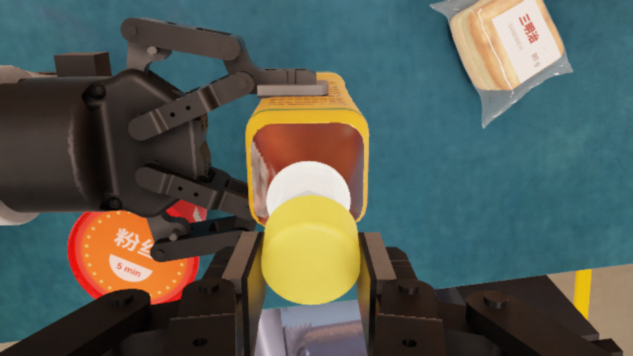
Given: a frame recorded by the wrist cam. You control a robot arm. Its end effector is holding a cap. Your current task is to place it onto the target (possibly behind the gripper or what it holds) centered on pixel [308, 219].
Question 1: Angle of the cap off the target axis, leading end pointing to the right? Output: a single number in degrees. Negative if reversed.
0

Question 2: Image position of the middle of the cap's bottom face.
(311, 235)

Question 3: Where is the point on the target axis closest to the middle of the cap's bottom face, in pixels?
(308, 235)

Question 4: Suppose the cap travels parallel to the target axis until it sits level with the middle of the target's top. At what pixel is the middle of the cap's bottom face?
(310, 219)

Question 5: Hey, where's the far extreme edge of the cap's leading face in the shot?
(311, 273)

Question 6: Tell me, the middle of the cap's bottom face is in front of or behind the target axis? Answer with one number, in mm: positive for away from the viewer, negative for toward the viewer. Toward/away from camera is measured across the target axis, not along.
0.0

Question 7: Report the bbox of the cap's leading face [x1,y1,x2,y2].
[264, 194, 357, 273]

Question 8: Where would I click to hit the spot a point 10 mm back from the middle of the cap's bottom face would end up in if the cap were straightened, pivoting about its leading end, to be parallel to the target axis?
(311, 249)

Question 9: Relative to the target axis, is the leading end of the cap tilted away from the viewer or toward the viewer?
toward

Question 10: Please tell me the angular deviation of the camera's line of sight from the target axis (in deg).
24

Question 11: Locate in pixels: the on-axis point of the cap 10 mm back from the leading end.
(311, 253)
